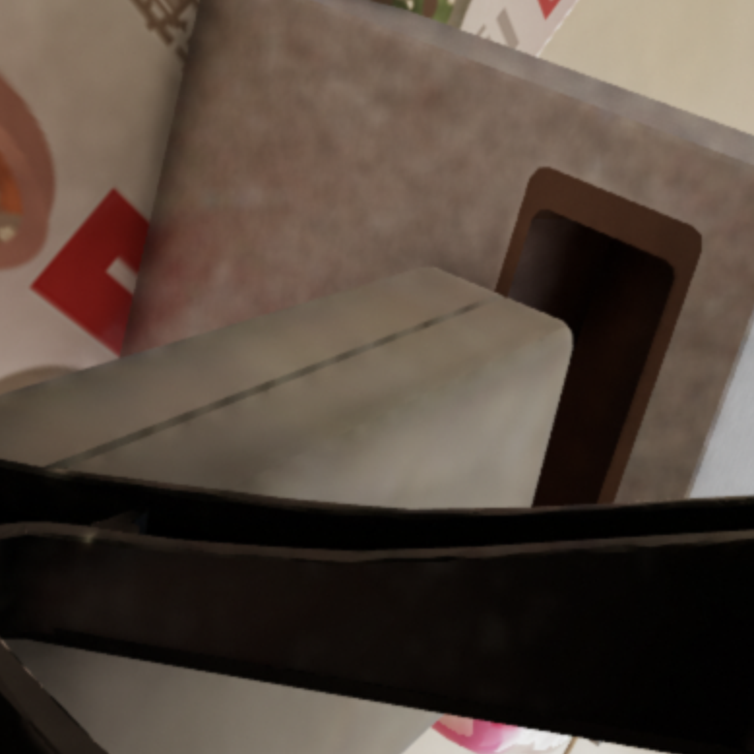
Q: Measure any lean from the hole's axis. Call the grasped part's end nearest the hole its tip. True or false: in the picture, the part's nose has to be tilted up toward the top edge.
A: False

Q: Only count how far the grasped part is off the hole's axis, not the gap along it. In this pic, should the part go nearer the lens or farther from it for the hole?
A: Nearer

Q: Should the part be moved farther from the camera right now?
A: No

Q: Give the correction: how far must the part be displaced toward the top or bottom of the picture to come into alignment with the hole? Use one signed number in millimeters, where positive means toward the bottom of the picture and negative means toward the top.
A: -3.3 mm

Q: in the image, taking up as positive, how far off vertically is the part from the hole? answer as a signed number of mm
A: -3.3 mm
